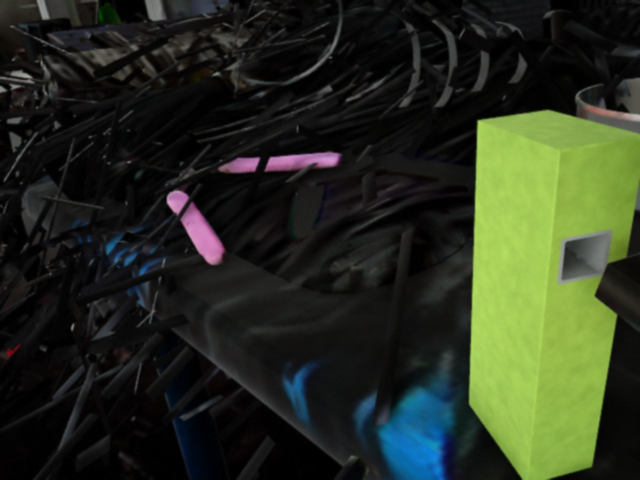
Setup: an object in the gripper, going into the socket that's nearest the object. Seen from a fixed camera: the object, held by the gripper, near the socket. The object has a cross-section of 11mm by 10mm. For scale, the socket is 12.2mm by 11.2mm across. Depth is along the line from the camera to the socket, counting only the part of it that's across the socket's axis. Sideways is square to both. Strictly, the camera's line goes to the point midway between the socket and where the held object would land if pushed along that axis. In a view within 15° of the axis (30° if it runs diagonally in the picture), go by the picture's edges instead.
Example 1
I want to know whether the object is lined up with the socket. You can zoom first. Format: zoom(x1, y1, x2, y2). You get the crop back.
zoom(480, 160, 640, 320)
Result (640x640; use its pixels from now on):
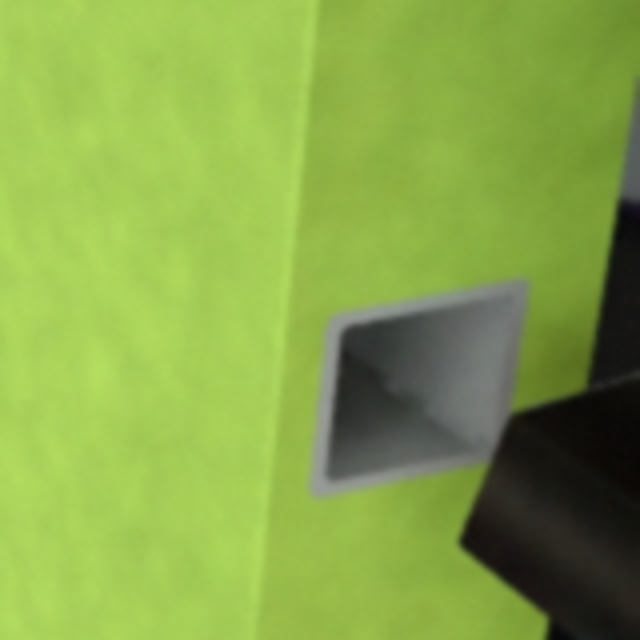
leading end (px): (549, 457)
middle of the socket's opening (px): (418, 389)
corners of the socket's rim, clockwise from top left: (341, 326), (513, 293), (491, 449), (324, 483)
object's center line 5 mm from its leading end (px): (622, 509)
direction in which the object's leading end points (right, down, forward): [-0.38, -0.53, 0.75]

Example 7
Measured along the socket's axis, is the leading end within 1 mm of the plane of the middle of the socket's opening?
no
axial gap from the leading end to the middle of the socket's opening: 13.9 mm
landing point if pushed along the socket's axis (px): (388, 360)
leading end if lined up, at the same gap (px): (579, 488)
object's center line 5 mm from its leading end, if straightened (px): (614, 497)

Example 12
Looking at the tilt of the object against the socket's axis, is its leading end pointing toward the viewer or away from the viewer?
toward

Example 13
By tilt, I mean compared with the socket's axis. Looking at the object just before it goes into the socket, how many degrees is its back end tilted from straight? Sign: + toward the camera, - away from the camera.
-14.6°

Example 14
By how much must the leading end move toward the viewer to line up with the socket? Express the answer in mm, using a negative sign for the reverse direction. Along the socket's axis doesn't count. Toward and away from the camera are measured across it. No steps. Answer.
-3.5

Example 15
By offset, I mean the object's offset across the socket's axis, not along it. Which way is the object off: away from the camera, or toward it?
toward

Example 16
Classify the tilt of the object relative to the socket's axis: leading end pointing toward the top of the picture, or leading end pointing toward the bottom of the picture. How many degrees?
4.3° up

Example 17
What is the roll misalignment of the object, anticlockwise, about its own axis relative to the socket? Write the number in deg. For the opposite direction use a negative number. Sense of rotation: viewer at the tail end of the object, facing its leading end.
-2.1
